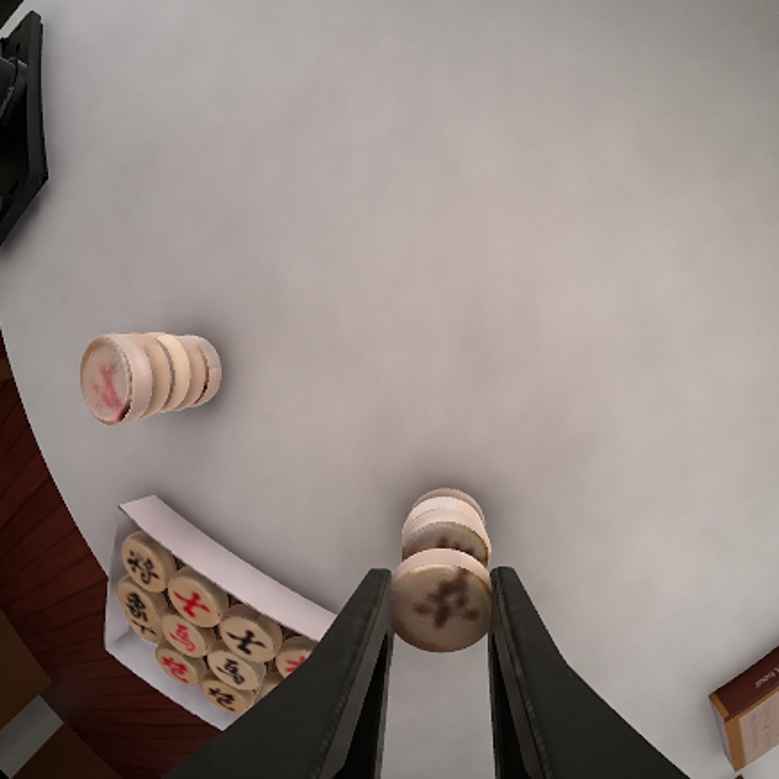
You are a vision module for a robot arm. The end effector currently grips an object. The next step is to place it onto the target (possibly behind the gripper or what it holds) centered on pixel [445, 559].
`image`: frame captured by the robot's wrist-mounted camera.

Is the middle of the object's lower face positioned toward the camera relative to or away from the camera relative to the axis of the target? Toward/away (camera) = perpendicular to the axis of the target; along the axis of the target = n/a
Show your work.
Leading end at (441, 592), target at (445, 559)
Gap along the axis ≈ 18.9 mm
Pushed straight on, it lands at (443, 555)
Its miss has a component of 4.4 px toward the camera
Scale that way ≈ 2.85 px/mm
Offset = 4.4 / 2.85 = 1.5 mm
Answer: Toward
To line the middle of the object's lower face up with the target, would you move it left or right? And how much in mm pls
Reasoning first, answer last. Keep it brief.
Leading end at (441, 592), target at (445, 559)
Gap along the axis ≈ 18.9 mm
Pushed straight on, it lands at (443, 555)
Its miss has a component of 2.5 px left
Scale that way ≈ 3.45 px/mm
Offset = 2.5 / 3.45 = 0.7 mm
Answer: Right, 0.7 mm
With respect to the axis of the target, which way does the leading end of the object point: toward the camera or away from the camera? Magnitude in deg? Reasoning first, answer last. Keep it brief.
If it were straight, the object would be seen about 36° from end-on
It's seen about 28° from end-on
Its back end leans 36 - 28 = 8° toward the camera, so its leading end points away from the camera
Answer: Away, 8°
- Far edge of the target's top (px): (443, 594)
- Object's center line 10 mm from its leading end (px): (440, 612)
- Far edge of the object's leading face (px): (439, 634)
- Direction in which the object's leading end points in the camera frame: [0.01, 0.06, 1.00]
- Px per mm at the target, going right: 3.4
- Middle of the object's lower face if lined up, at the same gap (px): (444, 597)
